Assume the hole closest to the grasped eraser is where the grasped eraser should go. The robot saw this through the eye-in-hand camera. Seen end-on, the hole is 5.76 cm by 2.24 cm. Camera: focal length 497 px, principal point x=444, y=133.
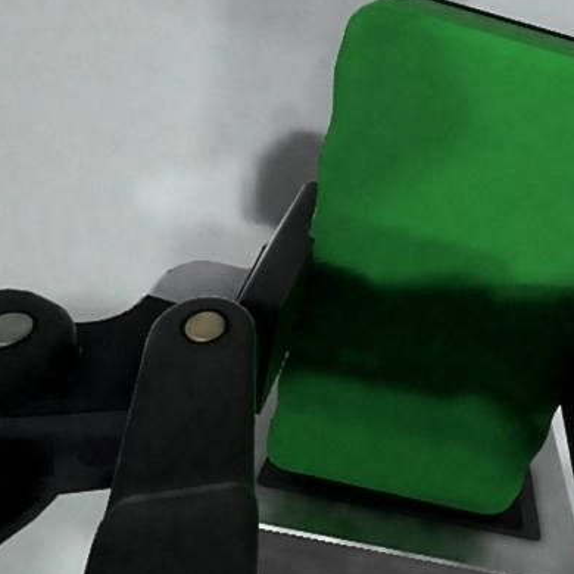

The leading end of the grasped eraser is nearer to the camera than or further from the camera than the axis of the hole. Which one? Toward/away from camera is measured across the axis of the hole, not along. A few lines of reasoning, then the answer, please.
Leading end at x=391, y=450, hole at x=406, y=461
Gap along the axis ≈ 5.2 mm
Pushed straight in, it lands at x=386, y=466
Its miss has a component of 11.4 px nearer to the camera
Scale that way ≈ 3.73 px/mm
Offset = 11.4 / 3.73 = 3.1 mm
=> Nearer

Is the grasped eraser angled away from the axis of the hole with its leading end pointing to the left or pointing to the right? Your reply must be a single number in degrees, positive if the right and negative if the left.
-2

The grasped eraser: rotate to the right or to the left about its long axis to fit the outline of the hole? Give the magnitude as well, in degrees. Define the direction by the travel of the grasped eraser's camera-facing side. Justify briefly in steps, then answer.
Across its leading end, its midline runs from x=288, y=427 to x=491, y=473
Matched to the hole, that would run from x=288, y=427 to x=491, y=473
So it's rolled about 0°
=> 0°

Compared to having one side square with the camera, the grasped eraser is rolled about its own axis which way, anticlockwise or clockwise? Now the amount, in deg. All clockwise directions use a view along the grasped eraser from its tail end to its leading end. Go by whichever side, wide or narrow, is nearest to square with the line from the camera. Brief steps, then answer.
Across its leading end, its midline runs from x=288, y=427 to x=491, y=473
Square to the camera, that would run from x=296, y=410 to x=490, y=493
So it's rolled about 11° anticlockwise
=> Anticlockwise, 11°

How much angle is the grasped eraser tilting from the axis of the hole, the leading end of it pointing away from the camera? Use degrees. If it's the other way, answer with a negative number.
6

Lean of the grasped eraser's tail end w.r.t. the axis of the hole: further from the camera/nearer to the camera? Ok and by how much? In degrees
Nearer, 6°

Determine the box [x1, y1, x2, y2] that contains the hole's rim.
[276, 406, 523, 527]

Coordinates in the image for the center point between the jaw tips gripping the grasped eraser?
x=450, y=245

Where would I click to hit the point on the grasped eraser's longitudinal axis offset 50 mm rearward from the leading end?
x=447, y=288

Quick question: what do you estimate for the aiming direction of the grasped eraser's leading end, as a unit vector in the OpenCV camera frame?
[-0.27, 0.89, 0.38]
